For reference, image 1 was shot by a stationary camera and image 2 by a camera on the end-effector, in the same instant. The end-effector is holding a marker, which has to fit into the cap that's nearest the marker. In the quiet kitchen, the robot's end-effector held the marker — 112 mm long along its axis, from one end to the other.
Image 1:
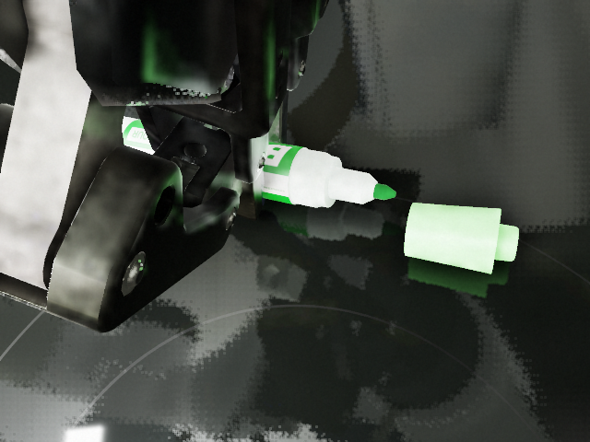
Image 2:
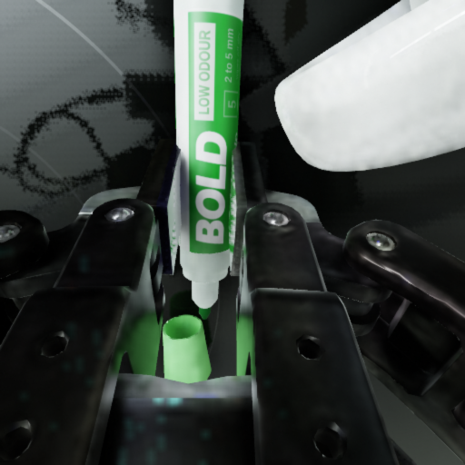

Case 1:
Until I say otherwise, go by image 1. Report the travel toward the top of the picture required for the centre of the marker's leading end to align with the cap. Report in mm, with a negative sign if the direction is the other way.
-9.3
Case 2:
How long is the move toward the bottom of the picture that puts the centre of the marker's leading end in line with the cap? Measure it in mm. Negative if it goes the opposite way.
9.3
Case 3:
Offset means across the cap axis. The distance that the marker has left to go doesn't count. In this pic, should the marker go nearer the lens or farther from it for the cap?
Nearer
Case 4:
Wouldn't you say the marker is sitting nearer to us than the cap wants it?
No
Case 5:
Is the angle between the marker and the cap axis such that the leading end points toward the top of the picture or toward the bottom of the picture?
down
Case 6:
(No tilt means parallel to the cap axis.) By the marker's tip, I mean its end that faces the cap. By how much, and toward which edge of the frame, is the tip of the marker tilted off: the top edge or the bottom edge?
3.9° toward the bottom edge
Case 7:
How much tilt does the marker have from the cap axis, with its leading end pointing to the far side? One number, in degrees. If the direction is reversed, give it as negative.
-2.4
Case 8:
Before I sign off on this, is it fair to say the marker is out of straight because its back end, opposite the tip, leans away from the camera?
Yes
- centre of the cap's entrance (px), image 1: [409, 229]
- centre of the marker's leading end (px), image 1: [395, 194]
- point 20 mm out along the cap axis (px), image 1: [341, 219]
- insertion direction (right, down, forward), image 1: [0.93, 0.14, -0.33]
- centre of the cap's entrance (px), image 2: [182, 326]
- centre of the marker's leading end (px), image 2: [204, 318]
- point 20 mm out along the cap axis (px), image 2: [177, 280]
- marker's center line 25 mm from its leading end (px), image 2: [205, 256]
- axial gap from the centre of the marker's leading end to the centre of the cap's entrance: 5.4 mm
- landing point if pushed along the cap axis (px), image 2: [205, 330]
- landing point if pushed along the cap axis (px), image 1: [414, 196]
